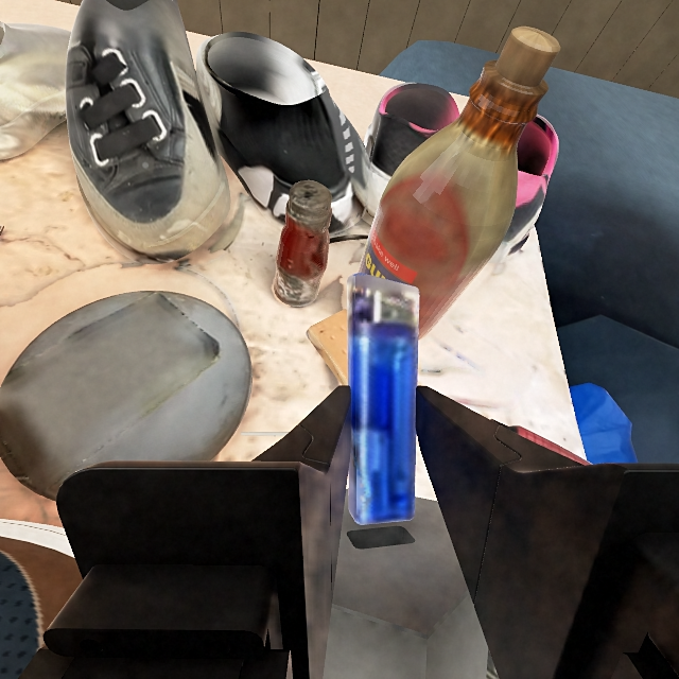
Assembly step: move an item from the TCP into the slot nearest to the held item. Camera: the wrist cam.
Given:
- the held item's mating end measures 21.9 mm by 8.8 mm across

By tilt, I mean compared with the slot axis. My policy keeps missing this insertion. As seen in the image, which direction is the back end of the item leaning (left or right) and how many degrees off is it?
Left, 2 degrees
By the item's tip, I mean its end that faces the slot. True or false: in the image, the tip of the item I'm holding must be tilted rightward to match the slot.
False
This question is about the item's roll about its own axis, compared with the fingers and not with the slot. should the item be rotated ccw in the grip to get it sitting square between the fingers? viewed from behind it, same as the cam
no
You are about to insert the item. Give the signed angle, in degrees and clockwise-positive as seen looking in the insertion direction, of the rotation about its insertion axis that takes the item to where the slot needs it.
-2°
